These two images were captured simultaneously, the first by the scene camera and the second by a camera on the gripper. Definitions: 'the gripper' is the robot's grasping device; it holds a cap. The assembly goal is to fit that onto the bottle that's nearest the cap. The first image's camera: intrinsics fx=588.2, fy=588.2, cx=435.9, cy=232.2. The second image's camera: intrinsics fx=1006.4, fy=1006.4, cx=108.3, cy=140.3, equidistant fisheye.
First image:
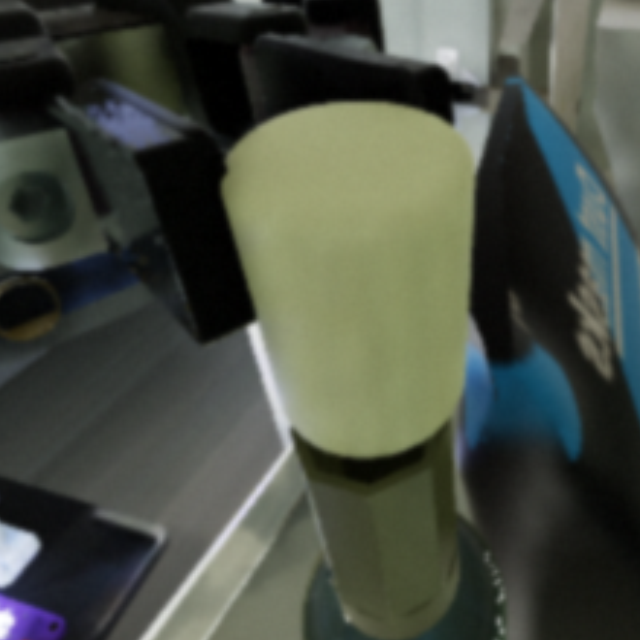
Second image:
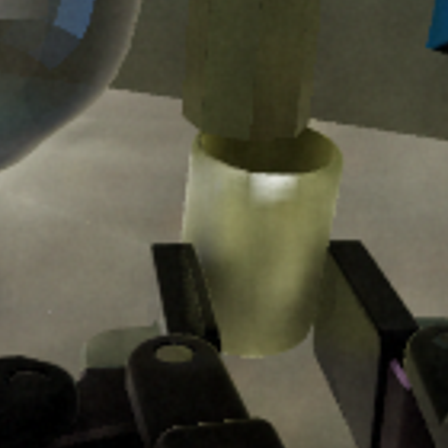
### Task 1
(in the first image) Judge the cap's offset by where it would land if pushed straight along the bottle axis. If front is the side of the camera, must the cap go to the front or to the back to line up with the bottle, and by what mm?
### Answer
To the front, 4.7 mm.

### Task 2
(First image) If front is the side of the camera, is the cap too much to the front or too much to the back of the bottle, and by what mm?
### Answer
Too much to the back, 4.7 mm.

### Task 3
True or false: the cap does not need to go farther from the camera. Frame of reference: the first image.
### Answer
True

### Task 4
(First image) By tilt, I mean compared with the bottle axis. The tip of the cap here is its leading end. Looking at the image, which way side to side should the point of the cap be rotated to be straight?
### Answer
Right

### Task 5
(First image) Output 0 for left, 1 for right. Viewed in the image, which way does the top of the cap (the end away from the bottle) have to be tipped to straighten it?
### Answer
0

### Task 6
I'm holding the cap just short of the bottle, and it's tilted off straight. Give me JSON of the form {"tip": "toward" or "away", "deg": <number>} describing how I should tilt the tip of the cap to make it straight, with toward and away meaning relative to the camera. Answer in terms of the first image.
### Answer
{"tip": "toward", "deg": 3.9}

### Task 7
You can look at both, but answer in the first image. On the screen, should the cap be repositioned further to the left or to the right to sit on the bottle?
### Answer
It should be repositioned further to the left.

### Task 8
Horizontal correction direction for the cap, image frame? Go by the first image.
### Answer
left

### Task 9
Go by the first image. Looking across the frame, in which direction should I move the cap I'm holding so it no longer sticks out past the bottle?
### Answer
To the left.
